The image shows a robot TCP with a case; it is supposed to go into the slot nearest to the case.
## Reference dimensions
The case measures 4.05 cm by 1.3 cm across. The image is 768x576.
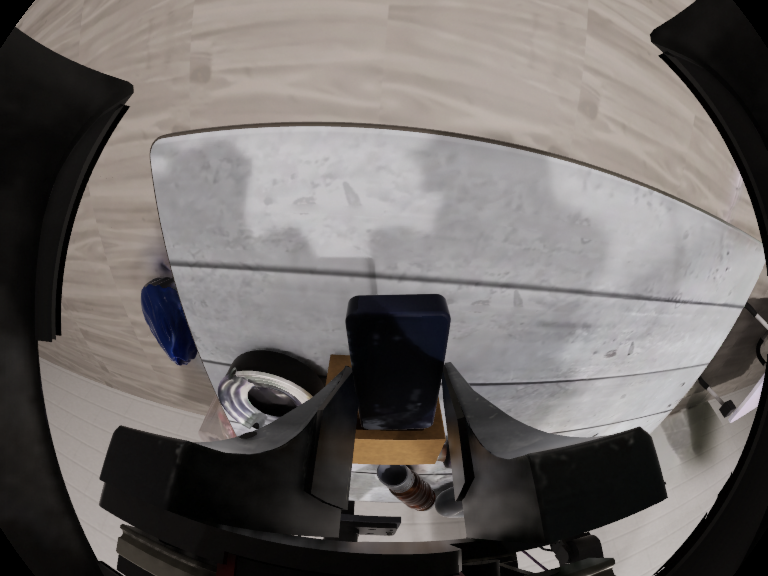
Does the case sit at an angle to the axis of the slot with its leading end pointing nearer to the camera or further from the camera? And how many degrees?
3.6° further
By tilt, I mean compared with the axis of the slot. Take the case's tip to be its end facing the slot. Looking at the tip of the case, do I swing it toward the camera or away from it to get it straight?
Toward
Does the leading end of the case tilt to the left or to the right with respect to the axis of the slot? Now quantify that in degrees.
4.9° right
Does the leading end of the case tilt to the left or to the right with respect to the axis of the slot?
Right
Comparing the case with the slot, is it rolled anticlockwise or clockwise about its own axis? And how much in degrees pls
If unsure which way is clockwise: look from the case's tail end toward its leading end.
0.9° clockwise
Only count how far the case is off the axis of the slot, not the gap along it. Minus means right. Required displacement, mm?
4.5 mm
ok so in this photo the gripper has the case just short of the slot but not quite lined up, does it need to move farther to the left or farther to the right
farther to the left
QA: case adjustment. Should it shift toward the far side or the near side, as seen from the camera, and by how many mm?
Far side, 2.0 mm
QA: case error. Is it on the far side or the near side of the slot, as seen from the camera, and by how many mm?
Near side, 2.0 mm
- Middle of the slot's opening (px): (388, 420)
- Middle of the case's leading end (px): (396, 420)
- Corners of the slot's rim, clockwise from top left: (354, 410), (422, 411), (424, 430), (353, 429)
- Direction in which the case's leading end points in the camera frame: [0.02, 0.82, 0.58]
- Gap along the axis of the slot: 0.0046 m
